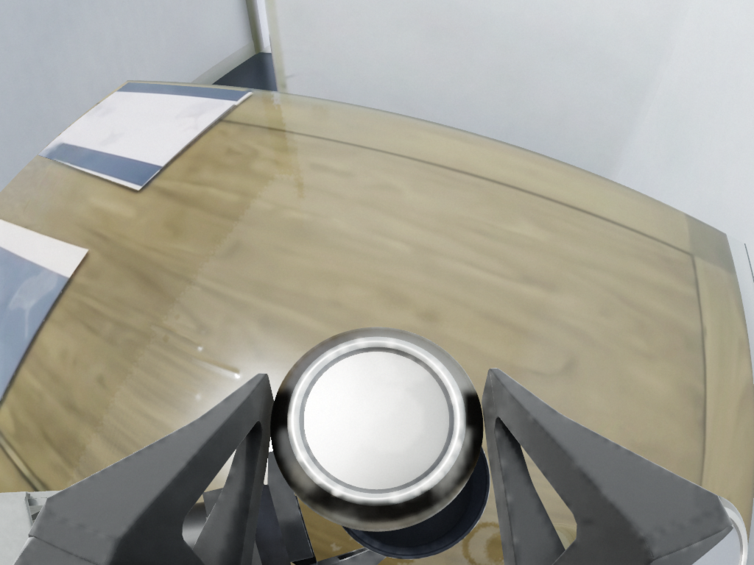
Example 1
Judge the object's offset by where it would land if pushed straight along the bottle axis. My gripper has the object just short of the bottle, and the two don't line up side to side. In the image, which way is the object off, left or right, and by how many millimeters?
Left, 11.9 mm
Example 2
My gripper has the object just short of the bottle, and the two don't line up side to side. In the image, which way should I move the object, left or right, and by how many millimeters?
Right, 11.9 mm
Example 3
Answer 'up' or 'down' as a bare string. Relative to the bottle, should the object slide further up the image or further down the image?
down
